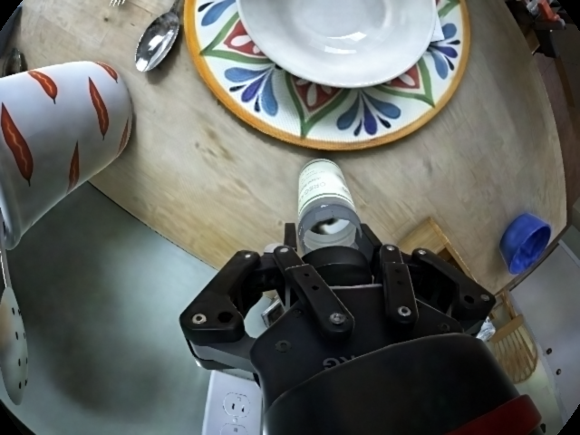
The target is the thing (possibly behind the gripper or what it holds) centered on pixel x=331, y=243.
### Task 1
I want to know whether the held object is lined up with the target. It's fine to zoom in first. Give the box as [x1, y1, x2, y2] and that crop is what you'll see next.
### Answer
[230, 180, 370, 320]
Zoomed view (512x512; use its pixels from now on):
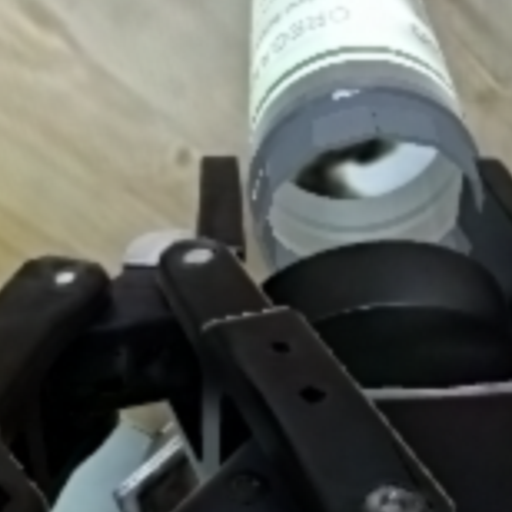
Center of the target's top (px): [373, 230]
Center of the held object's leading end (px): [369, 338]
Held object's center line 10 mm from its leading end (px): [377, 383]
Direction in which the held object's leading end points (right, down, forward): [-0.02, -0.62, 0.78]
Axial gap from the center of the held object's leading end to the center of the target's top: 19 mm
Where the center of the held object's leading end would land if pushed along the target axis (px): [359, 266]
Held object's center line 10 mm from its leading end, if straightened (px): [375, 380]

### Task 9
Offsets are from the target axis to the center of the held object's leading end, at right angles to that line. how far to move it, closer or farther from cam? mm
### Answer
closer, 9 mm

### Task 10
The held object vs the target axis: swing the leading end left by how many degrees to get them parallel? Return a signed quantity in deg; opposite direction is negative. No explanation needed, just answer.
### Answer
-1

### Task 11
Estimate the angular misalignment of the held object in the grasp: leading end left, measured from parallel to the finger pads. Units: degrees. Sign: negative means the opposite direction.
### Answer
0

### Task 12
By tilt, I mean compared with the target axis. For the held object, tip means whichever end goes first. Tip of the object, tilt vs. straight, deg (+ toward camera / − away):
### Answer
5°

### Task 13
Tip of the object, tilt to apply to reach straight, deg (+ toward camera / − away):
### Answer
-5°
